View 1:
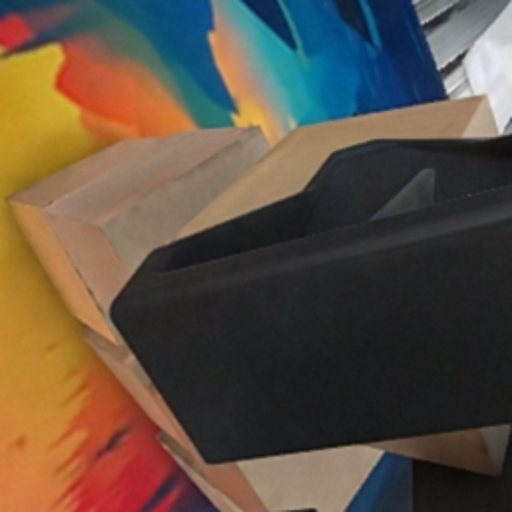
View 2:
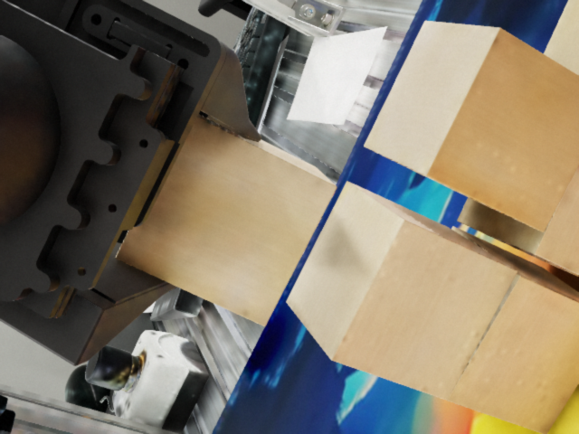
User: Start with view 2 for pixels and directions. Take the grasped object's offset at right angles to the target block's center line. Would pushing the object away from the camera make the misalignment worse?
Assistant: Yes
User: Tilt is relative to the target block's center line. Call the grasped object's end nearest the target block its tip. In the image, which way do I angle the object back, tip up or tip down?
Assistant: Tip up
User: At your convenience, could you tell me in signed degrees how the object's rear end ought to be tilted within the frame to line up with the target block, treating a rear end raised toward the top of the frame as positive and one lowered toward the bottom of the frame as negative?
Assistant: -3°
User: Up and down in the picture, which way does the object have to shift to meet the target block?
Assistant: Down
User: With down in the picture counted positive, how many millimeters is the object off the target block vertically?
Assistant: -1.7 mm
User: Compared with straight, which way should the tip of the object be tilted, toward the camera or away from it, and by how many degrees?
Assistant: Away from the camera, 14°
